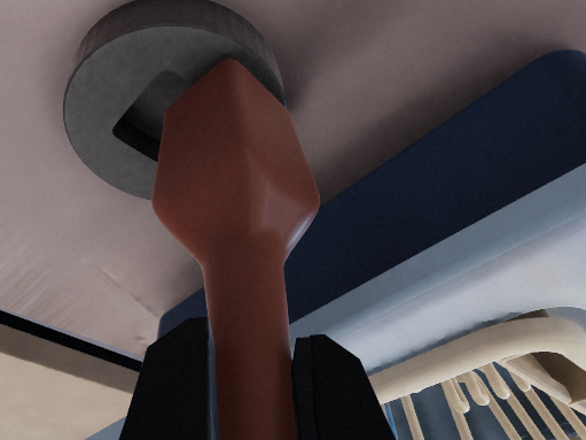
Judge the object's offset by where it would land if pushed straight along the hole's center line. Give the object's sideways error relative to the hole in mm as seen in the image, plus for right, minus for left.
+16.5 mm
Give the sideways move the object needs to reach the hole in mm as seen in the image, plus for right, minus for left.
-16.5 mm
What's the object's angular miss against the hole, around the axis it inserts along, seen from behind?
6.8 degrees clockwise
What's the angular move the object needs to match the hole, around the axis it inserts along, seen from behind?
6.8 degrees counterclockwise
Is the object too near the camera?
Yes
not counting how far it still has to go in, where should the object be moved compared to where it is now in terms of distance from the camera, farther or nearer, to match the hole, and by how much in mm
farther, 6.7 mm
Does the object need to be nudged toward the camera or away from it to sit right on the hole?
Away from it
